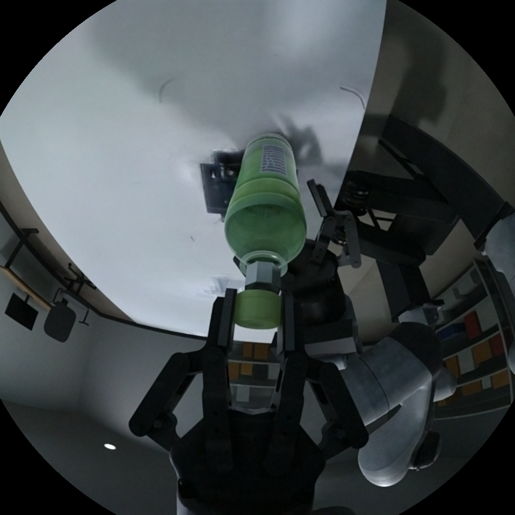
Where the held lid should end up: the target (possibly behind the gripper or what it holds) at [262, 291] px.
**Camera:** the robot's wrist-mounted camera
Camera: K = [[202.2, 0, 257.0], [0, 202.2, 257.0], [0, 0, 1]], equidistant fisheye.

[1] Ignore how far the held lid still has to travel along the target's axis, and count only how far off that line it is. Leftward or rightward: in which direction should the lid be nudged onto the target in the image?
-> Rightward
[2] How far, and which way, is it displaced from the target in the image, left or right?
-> 1.9 mm left
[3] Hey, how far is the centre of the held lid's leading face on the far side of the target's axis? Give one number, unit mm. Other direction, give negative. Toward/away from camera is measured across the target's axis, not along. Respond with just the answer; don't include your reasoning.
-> 6.0
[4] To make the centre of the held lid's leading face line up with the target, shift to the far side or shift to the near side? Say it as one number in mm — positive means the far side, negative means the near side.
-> -6.0
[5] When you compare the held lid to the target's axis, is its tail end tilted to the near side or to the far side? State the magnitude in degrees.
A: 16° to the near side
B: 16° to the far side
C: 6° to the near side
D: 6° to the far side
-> D
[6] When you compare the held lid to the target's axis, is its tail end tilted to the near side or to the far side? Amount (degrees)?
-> 6° to the far side
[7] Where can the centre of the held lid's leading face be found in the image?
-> (258, 298)
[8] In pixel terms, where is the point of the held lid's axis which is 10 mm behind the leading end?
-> (257, 313)
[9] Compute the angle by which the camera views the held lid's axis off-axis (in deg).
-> 70
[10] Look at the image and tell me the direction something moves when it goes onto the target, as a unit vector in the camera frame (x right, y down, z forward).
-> [0.07, -0.78, 0.62]
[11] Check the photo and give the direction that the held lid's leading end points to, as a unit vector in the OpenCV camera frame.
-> [0.07, -0.85, 0.53]
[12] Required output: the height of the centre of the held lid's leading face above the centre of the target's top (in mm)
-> 2.4
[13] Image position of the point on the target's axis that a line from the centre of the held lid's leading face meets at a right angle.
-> (261, 294)
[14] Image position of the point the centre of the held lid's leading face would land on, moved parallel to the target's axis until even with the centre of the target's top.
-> (258, 295)
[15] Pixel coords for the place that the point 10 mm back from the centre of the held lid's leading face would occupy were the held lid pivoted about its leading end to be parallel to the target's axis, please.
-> (257, 312)
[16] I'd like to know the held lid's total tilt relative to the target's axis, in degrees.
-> 6
